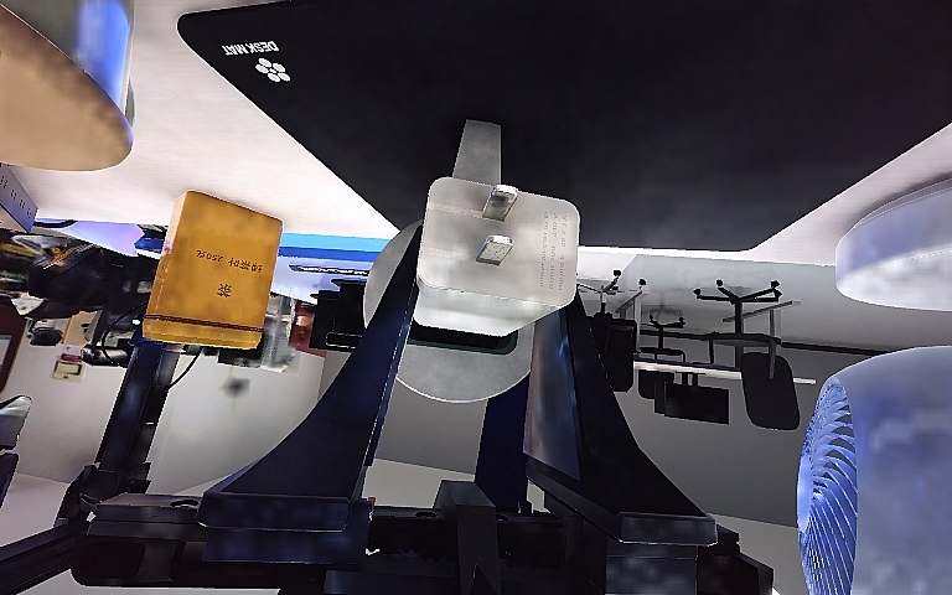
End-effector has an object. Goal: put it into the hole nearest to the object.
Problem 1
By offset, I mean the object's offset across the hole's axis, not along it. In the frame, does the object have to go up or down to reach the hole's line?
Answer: It has to go down in the frame.
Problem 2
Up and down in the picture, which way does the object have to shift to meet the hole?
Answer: Down
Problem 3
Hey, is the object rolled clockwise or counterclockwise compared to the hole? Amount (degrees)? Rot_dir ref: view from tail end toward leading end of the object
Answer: clockwise, 1°
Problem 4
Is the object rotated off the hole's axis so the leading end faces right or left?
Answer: left
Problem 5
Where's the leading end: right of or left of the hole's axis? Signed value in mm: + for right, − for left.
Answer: 1.4
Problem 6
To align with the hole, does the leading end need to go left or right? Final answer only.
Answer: left
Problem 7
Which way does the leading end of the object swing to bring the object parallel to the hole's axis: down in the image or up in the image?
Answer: up
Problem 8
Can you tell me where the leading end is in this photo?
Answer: (466, 295)
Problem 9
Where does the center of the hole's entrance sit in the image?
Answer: (461, 303)
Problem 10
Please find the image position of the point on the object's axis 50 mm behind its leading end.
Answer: (491, 259)
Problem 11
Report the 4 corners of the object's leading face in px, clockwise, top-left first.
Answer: (422, 253), (517, 269), (511, 338), (411, 324)
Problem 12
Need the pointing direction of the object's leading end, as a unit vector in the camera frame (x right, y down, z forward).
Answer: [-0.17, 0.22, 0.96]
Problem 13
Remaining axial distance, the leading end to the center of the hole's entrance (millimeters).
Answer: Unclear when looking along the axis: roughly 0 to 19 mm. A look from the side would help.
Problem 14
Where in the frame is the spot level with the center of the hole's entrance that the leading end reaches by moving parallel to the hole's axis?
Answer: (465, 298)
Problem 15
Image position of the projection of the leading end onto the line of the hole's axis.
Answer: (463, 300)
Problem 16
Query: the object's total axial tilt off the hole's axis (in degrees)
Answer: 5°
